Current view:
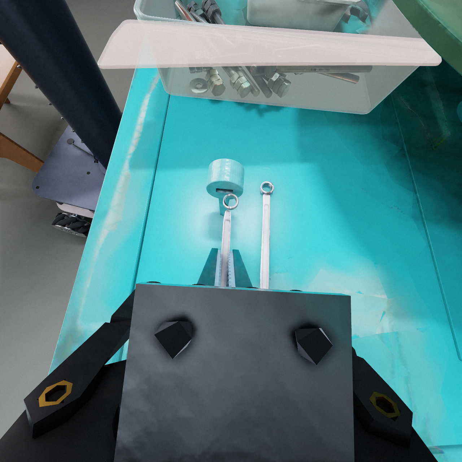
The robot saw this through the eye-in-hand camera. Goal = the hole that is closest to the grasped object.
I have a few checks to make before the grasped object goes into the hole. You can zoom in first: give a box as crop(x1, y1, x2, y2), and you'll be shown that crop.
crop(180, 160, 280, 260)
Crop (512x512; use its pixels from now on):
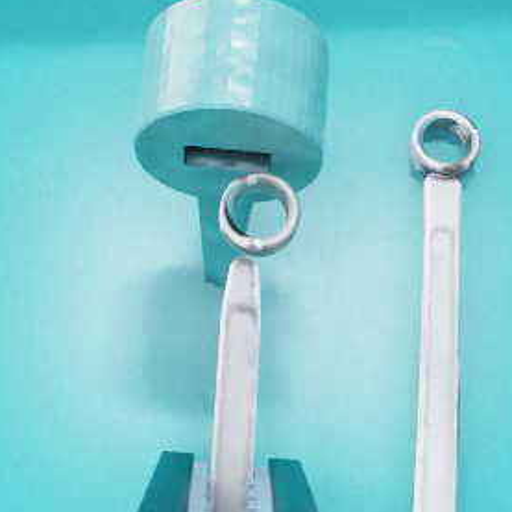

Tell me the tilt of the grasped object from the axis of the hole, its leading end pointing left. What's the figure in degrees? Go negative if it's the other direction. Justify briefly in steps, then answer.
Leading end at [261, 176]
30 mm back along its center line: [249, 370]
If it were straight, that would be at [246, 363]
The difference has a component of 4.0 px right
At about 6.95 px/mm, that's 4.0 / 6.95 = 0.6 mm
Its rear end leans asin(0.6 / 30) = 1° that way, so its leading end points left
Final answer: +1

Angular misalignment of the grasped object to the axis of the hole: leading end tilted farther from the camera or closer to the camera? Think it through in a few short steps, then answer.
If it were straight, the grasped object would be seen about 61° from end-on
It's seen about 69° from end-on
Its rear end leans 69 - 61 = 8° farther from the camera, so its leading end points closer to the camera
Final answer: Closer

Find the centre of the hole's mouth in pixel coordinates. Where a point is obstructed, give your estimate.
[228, 159]

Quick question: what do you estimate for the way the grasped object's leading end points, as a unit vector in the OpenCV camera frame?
[0.06, -0.98, 0.19]

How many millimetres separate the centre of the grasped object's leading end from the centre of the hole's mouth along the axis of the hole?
2.4 mm

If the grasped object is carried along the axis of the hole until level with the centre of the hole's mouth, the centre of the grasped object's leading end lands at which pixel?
[263, 161]
